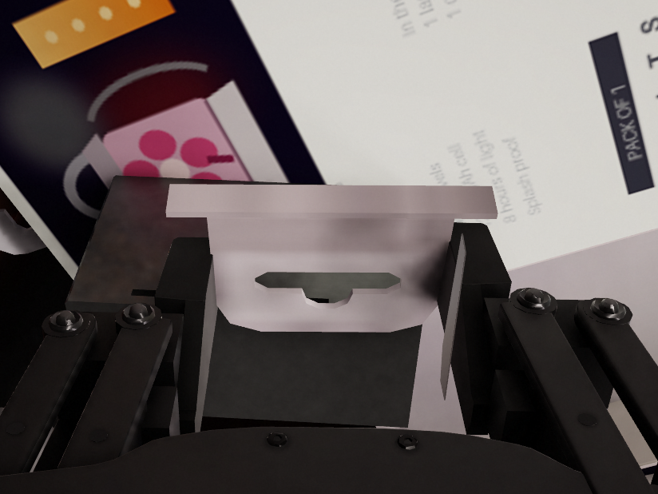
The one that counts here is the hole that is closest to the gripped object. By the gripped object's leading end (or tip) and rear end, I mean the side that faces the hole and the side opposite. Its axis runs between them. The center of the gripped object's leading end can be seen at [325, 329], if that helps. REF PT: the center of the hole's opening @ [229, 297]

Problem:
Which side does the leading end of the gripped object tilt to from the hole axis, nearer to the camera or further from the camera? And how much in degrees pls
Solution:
further, 7 degrees
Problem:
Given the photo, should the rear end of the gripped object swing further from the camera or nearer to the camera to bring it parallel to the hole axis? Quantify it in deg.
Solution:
further, 7 degrees
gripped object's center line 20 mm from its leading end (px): [328, 255]
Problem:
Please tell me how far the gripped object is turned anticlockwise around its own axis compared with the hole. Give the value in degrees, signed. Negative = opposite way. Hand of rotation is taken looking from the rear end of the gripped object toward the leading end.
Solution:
3
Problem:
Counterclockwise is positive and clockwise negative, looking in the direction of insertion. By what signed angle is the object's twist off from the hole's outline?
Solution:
+3°
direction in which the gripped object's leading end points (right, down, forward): [0.00, 0.67, 0.74]
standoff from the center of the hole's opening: 6.8 mm
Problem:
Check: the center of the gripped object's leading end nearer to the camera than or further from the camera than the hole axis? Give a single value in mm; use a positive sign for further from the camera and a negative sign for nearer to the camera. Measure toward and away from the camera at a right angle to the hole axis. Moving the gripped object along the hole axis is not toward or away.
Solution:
-16.6
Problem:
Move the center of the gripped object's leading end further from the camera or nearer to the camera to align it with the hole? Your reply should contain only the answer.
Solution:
further
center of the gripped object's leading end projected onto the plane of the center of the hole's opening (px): [324, 354]
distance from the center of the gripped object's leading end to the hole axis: 25.0 mm
